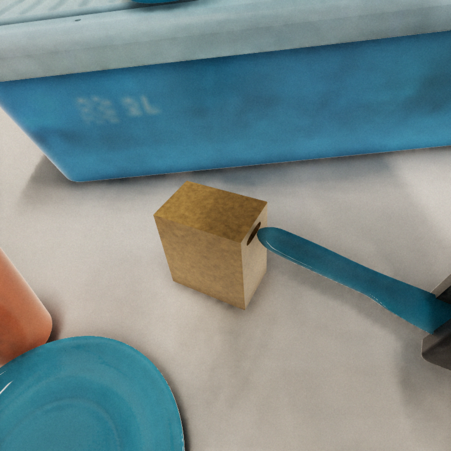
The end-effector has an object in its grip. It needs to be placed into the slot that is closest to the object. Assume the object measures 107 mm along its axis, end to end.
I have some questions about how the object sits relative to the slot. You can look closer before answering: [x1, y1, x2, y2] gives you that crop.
[230, 170, 380, 320]
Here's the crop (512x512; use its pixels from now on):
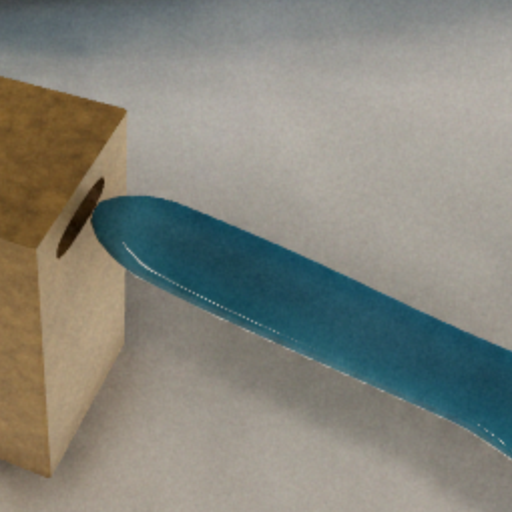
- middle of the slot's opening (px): (81, 216)
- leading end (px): (95, 211)
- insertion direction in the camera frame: [-0.88, -0.27, 0.39]
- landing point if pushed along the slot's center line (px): (87, 208)
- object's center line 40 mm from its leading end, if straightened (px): (438, 314)
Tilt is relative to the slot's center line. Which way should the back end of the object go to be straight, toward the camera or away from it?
Toward the camera, by 8°.
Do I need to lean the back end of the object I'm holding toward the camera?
Yes.
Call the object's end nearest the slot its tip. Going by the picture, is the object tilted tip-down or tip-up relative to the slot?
tip-up
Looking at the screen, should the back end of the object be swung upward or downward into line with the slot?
upward
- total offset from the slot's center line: 2 mm
